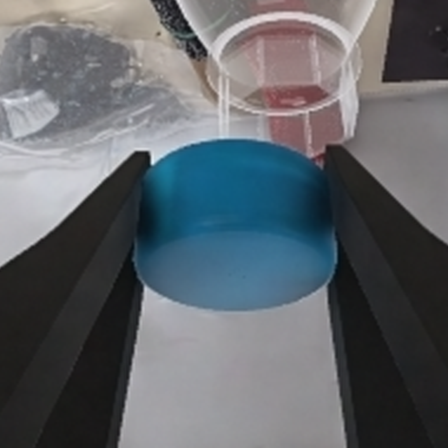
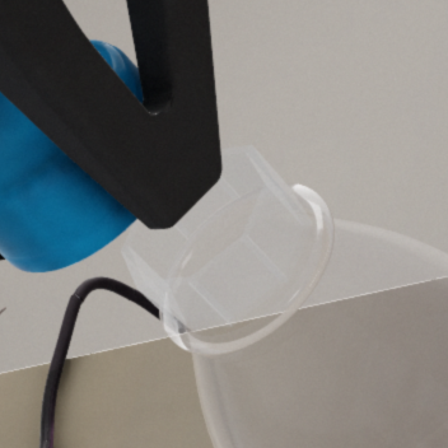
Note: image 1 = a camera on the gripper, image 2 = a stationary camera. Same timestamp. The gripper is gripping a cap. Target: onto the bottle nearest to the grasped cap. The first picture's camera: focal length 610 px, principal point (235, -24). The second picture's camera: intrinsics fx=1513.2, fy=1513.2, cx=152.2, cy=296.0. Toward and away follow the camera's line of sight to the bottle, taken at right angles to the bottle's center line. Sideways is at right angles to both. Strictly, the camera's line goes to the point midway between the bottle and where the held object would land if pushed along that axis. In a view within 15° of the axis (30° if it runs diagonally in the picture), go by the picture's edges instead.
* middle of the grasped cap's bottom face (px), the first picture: (235, 191)
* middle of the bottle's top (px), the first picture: (287, 123)
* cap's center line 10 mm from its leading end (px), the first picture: (235, 248)
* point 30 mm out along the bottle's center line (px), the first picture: (300, 294)
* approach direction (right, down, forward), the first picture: [0.00, -0.68, 0.73]
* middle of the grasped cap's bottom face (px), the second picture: (91, 184)
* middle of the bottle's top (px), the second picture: (194, 216)
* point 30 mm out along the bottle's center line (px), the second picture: (65, 82)
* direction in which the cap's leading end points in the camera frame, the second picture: [0.58, 0.59, 0.55]
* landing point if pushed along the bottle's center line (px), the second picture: (140, 234)
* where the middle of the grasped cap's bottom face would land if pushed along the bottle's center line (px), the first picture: (235, 131)
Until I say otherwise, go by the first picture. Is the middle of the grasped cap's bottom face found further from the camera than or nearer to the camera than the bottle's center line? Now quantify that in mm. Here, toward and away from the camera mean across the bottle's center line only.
2.2 mm further
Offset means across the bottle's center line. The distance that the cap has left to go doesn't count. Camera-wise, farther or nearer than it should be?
Farther
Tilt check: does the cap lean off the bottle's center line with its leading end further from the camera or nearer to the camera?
further
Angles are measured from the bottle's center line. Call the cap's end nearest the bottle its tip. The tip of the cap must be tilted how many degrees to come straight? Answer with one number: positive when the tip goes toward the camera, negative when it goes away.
+2°
